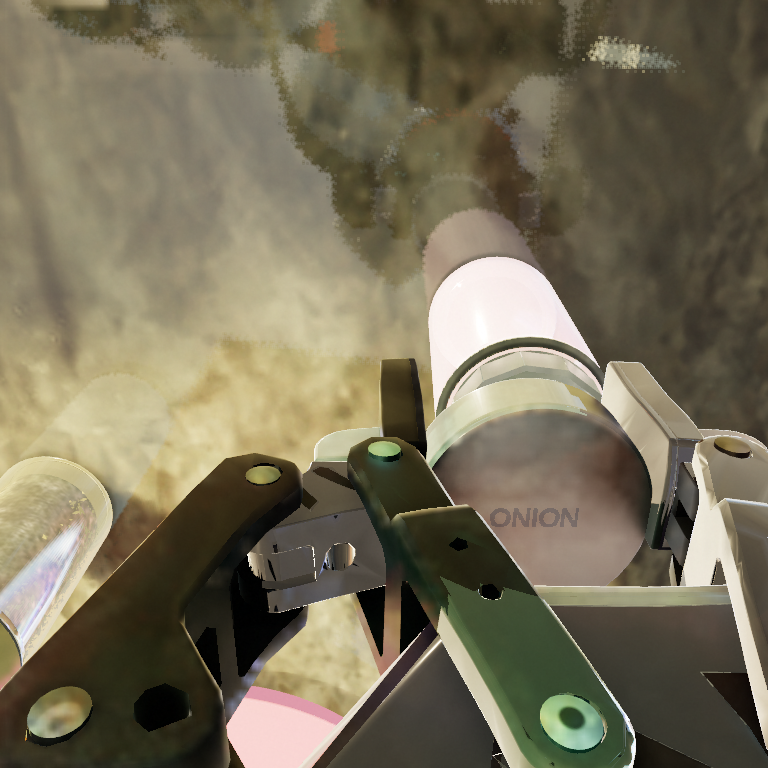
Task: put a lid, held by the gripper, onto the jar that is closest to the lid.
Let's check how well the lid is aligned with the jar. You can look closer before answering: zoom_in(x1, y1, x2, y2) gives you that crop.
zoom_in(270, 260, 730, 720)
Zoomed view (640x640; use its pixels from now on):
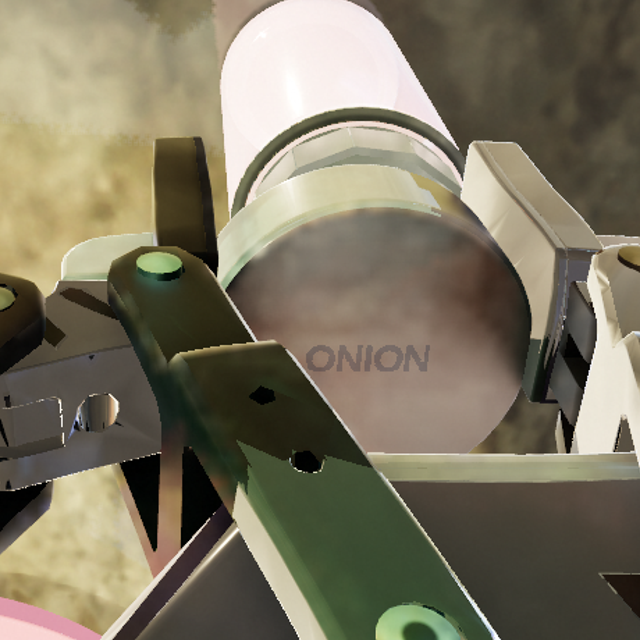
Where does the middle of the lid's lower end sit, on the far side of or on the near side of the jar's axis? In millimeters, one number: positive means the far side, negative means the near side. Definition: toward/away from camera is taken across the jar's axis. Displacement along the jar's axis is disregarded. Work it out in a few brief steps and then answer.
Leading end at (347, 308), jar at (363, 252)
Gap along the axis ≈ 28.8 mm
Pushed straight on, it lands at (324, 219)
Its miss has a component of 41.6 px to the near side
Scale that way ≈ 5.47 px/mm
Offset = 41.6 / 5.47 = 7.6 mm
Answer: -7.6
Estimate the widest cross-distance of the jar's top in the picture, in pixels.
228 px
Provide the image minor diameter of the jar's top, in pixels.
199 px
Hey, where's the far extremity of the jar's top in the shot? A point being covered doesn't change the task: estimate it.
(390, 346)
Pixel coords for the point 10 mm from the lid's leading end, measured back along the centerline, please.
(362, 346)
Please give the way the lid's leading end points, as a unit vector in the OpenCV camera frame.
[-0.04, -0.38, 0.93]
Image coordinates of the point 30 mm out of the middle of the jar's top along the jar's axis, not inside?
(394, 350)
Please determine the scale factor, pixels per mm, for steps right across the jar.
6.2
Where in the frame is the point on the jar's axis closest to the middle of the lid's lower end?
(393, 345)
